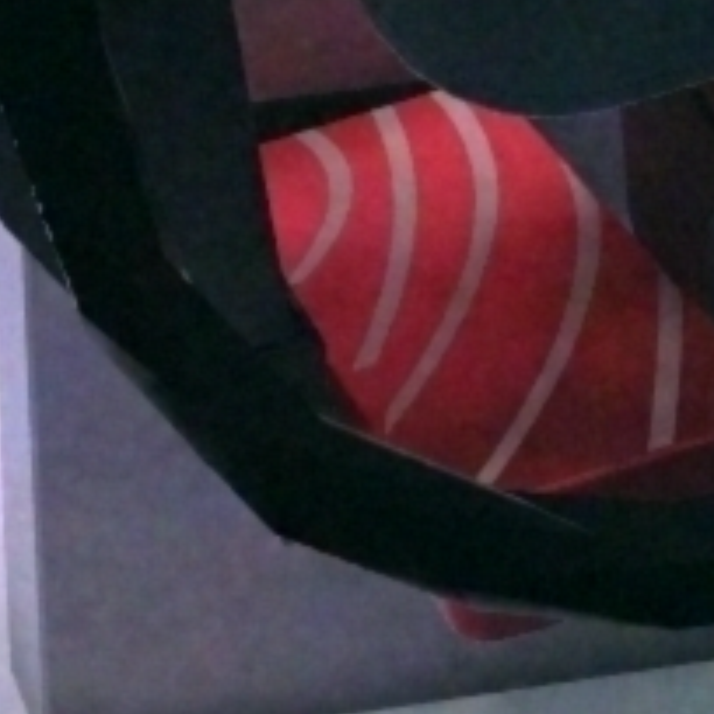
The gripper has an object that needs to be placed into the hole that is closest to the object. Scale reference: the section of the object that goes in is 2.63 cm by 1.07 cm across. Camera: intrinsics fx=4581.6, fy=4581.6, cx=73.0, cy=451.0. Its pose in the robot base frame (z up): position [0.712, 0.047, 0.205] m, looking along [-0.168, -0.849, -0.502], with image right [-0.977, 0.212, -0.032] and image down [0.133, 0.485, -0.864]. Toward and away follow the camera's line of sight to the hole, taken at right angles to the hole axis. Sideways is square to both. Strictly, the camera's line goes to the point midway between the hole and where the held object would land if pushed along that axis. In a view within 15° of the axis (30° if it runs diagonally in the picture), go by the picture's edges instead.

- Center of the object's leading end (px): [349, 176]
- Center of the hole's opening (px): [340, 158]
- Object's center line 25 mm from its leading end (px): [431, 280]
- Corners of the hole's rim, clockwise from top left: [176, 111], [502, 70], [500, 203], [180, 245]
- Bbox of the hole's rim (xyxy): [176, 70, 502, 245]
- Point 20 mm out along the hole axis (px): [405, 264]
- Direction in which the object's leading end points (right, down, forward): [-0.20, -0.38, 0.90]
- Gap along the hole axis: 2 mm
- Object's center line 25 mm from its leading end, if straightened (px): [432, 312]
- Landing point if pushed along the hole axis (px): [342, 163]
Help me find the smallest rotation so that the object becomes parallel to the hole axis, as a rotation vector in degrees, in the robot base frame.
[-7, 0, 0]
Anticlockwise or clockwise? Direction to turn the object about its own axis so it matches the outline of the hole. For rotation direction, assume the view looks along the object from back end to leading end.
Clockwise
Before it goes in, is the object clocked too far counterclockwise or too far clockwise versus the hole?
counterclockwise
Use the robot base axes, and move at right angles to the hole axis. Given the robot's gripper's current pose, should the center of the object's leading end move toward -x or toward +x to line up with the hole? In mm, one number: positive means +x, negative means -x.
0
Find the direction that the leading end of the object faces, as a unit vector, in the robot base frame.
[0.00, -0.99, -0.11]
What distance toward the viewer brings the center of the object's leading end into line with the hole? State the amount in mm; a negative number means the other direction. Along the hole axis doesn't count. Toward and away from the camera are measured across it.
+1
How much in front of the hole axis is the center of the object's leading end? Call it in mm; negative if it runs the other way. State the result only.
-1
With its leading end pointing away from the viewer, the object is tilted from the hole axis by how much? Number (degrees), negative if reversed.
+6
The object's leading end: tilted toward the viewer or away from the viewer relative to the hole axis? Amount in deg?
6 deg away
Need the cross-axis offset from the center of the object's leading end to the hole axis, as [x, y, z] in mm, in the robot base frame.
[0.1, 0.0, 0.5]
